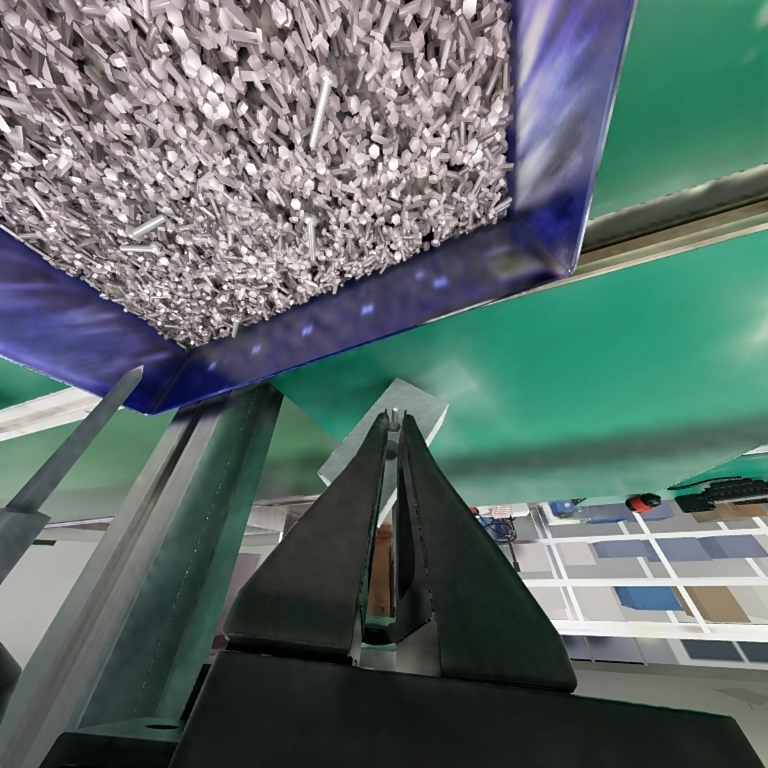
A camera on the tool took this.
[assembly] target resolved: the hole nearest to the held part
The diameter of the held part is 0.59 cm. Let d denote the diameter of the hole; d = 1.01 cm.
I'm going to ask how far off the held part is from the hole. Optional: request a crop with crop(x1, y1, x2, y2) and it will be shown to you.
crop(340, 400, 440, 500)
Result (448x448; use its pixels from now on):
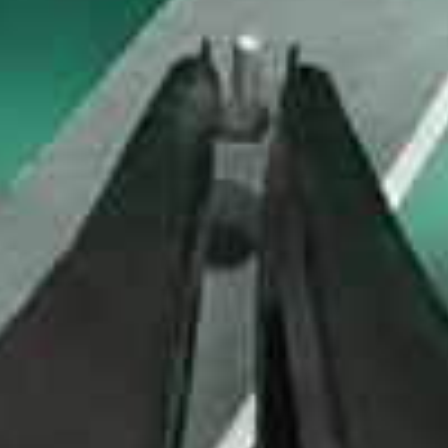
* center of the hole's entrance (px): (220, 224)
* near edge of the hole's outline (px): (219, 266)
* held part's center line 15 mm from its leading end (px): (246, 57)
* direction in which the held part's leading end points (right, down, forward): [0.01, 0.60, 0.80]
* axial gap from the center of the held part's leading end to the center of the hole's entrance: 22.0 mm
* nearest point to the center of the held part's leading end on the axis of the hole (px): (219, 143)
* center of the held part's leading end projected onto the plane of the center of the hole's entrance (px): (240, 211)
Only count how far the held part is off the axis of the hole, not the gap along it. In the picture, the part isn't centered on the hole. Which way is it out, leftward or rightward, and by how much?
Rightward, 2.4 mm
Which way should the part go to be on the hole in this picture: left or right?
left
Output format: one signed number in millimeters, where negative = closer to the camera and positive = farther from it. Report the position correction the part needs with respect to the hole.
-1.7
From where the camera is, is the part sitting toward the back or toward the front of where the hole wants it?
back
